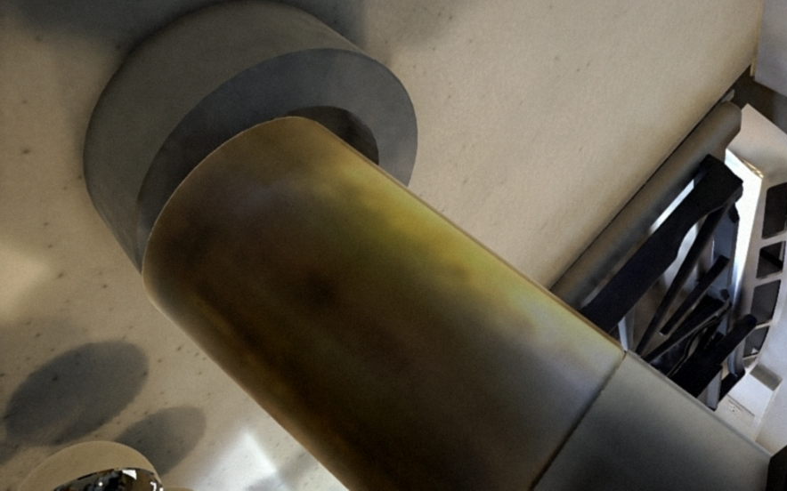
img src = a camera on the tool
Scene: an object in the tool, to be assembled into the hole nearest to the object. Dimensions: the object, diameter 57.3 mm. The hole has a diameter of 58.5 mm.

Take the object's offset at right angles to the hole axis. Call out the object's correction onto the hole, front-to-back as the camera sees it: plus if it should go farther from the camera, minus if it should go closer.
+24 mm
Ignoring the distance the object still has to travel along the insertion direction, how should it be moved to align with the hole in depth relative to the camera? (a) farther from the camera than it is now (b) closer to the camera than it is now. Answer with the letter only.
a
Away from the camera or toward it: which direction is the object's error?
Toward the camera.
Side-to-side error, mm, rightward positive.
-13 mm
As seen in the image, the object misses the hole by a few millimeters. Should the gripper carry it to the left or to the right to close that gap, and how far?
To the right, 13 mm
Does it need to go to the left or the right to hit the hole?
right
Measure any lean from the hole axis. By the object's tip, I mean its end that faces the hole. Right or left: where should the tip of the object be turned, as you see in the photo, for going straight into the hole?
right
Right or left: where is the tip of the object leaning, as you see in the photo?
left
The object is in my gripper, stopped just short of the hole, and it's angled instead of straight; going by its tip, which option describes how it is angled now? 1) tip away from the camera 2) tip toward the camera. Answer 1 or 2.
2
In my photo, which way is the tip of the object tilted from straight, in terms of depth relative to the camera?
Toward the camera
